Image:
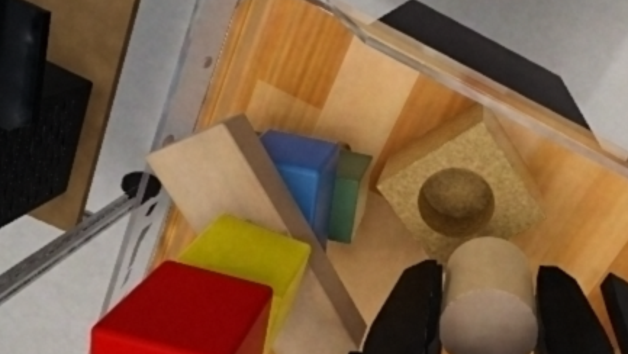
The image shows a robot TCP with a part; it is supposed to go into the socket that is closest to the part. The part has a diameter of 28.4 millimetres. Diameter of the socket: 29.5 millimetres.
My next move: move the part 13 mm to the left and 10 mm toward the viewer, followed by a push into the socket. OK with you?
Yes. It's already straight, so go ahead.
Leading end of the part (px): [488, 273]
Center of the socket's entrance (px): [456, 203]
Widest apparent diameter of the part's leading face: 85 px
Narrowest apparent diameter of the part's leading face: 73 px
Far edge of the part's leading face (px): [486, 309]
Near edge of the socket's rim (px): [457, 167]
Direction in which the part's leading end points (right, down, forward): [0.06, -0.37, 0.93]
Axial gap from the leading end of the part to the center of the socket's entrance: 31 mm
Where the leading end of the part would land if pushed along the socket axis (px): [488, 229]
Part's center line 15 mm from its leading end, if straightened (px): [488, 300]
